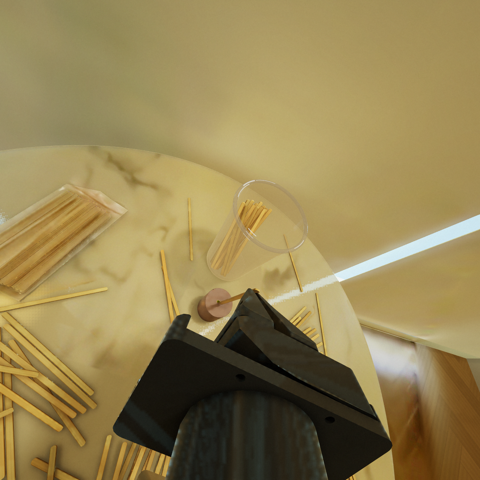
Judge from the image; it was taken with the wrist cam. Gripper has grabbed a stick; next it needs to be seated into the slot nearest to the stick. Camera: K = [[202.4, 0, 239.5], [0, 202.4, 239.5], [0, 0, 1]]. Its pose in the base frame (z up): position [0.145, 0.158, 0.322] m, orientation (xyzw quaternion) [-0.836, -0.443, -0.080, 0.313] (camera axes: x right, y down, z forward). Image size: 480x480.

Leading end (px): [219, 303]
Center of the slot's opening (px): [219, 302]
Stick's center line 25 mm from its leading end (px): [224, 301]
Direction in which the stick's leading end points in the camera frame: [-0.32, 0.36, 0.87]
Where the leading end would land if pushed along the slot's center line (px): [219, 303]

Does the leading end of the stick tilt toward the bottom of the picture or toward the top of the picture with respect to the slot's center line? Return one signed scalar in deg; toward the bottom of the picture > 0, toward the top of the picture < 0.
-7

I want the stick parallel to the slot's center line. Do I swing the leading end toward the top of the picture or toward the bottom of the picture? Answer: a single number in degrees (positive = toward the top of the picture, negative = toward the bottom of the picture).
-7

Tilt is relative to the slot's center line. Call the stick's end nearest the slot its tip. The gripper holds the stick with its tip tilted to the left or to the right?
The tip is tilted to the right.

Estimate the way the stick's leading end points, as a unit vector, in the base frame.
[-0.03, 0.15, -0.99]

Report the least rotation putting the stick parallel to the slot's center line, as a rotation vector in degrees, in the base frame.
[-8, -2, 0]

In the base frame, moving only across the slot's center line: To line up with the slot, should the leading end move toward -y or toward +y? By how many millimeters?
0.6 mm +y

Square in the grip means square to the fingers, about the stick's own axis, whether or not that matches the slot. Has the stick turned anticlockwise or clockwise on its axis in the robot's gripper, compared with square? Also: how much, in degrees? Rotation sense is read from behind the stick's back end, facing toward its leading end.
Hard to tell from this view: somewhere between 22° clockwise and 47° anticlockwise. A closer look or another angle would help.

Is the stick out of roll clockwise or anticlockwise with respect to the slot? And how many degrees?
Hard to tell from this view: somewhere between 53° clockwise and 15° anticlockwise. I'd look again from closer, or from another side.
